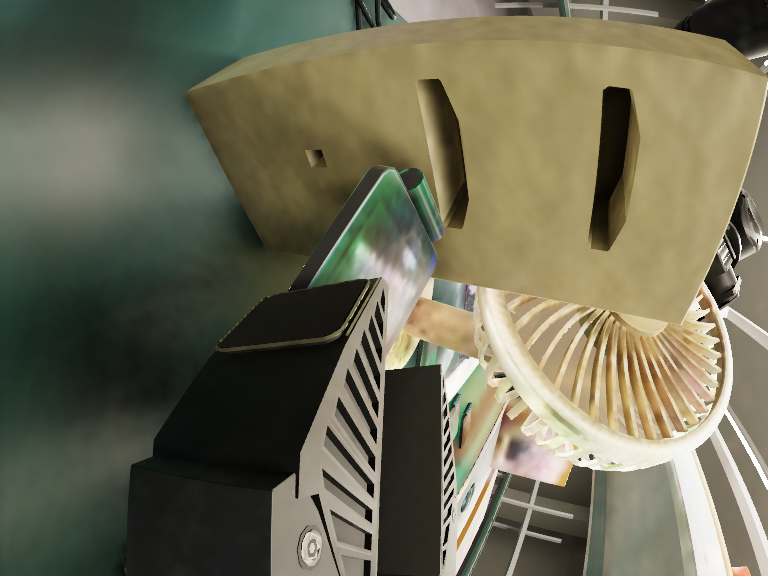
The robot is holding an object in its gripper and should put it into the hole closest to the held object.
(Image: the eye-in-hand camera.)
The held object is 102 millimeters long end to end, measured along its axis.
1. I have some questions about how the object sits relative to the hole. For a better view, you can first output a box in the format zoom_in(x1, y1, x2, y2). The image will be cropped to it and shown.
zoom_in(290, 0, 680, 390)
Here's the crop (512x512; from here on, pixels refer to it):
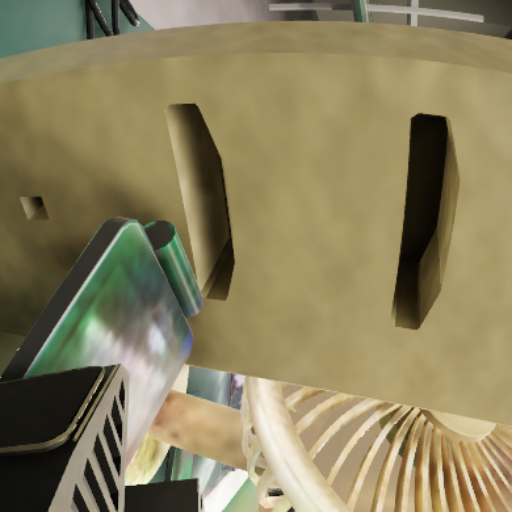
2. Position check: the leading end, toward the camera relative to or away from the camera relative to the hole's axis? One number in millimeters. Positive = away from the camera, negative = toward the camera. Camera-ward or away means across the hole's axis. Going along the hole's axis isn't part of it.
12.7
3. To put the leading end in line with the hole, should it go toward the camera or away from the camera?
toward
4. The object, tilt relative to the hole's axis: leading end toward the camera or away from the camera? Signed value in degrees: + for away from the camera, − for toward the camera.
-18
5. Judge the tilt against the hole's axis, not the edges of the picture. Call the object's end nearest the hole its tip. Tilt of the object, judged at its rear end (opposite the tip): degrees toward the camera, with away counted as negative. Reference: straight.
-18°
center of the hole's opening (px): [206, 212]
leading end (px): [181, 258]
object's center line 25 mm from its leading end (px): [129, 344]
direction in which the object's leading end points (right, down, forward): [0.49, -0.84, 0.25]
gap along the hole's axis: 3.8 mm
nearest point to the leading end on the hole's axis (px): [201, 220]
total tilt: 18°
